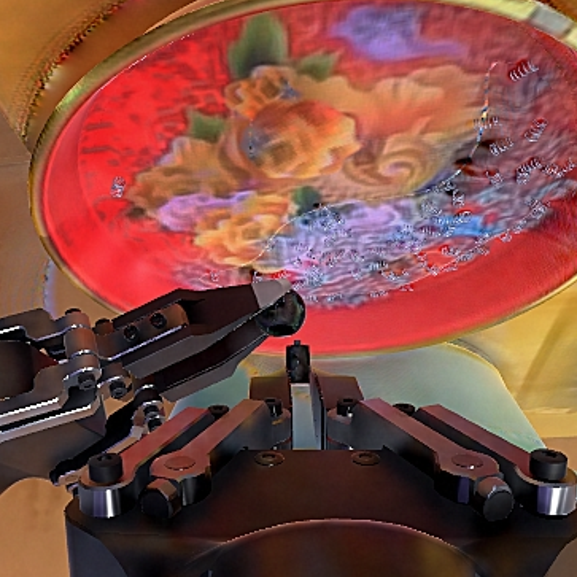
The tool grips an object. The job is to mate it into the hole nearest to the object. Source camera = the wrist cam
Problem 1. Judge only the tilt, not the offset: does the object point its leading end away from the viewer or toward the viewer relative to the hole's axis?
Toward
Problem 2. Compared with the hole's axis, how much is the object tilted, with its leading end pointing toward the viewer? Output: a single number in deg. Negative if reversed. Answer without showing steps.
16
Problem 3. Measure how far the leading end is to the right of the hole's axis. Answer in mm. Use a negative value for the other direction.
5.7
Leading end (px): (297, 340)
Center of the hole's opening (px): (280, 330)
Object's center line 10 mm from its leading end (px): (298, 369)
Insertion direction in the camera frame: [0.00, -0.90, 0.43]
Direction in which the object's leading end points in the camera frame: [-0.01, -0.99, 0.16]
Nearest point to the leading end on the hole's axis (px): (280, 338)
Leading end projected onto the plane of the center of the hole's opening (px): (297, 332)
